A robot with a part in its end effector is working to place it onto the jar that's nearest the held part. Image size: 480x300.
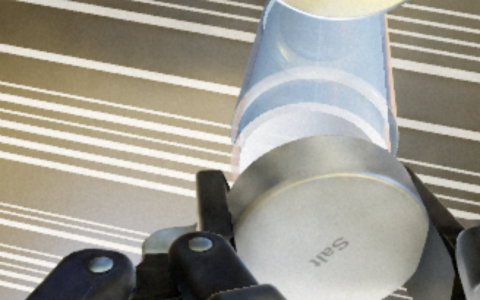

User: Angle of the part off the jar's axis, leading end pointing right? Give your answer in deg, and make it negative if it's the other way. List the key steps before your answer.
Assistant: Leading end at (317, 211)
10 mm back along its center line: (326, 241)
If it were straight, that would be at (315, 241)
The difference has a component of 10.7 px right
At about 4.62 px/mm, that's 10.7 / 4.62 = 2.3 mm
Its tail end leans asin(2.3 / 10) = 13° that way, so its leading end points left
Answer: -13
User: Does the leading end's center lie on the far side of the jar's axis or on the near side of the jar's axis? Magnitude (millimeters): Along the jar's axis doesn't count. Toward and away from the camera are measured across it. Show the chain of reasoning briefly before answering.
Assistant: Leading end at (317, 211), jar at (311, 144)
Gap along the axis ≈ 22.7 mm
Pushed straight on, it lands at (321, 154)
Its miss has a component of 9.2 px to the far side
Scale that way ≈ 3.12 px/mm
Offset = 9.2 / 3.12 = 2.9 mm
Answer: far side, 2.9 mm
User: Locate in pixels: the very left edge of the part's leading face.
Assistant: (222, 216)
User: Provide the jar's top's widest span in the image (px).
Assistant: 164 px
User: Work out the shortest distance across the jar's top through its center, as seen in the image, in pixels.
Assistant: 132 px
